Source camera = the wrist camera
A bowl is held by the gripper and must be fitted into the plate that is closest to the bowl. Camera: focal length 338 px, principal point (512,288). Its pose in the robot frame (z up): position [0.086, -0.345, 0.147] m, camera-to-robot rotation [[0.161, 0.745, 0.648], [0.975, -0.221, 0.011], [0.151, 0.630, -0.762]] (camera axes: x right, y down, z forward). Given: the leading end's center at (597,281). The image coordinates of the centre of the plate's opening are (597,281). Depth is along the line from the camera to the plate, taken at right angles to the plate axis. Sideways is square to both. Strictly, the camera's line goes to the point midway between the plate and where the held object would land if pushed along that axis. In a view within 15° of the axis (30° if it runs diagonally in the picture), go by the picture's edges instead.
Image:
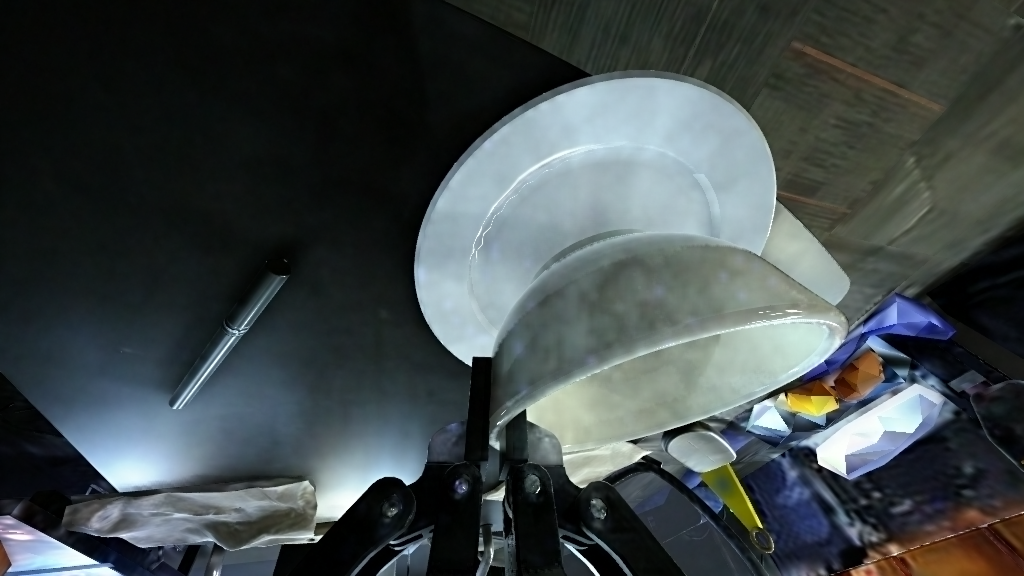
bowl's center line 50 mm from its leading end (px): (639,376)
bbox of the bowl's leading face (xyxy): [527, 227, 670, 321]
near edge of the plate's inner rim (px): (513,131)
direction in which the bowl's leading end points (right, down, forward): [-0.19, -0.79, 0.58]
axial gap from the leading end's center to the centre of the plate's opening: 10.1 mm
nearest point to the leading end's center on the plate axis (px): (604,293)
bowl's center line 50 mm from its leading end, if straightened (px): (642,361)
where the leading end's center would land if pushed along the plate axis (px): (591,269)

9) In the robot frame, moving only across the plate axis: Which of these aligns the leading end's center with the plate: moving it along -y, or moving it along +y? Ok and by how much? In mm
+y, 3.5 mm

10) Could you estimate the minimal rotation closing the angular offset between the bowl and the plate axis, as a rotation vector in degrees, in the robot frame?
[0, -14, 0]

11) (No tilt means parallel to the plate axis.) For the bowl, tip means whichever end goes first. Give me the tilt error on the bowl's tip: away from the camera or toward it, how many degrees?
Toward the camera, 13°

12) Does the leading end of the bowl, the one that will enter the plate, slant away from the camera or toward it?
toward

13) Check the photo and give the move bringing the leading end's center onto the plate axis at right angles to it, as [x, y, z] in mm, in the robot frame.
[8.9, 3.5, 0.0]

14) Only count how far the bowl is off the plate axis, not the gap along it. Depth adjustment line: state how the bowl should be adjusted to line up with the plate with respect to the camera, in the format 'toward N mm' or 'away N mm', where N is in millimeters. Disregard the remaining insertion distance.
away 9.6 mm

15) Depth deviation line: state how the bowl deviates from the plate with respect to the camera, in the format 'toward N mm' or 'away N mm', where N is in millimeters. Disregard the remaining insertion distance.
toward 9.6 mm

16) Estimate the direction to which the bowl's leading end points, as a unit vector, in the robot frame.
[-0.24, -0.01, -0.97]

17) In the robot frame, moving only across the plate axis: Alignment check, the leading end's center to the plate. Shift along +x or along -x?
+x
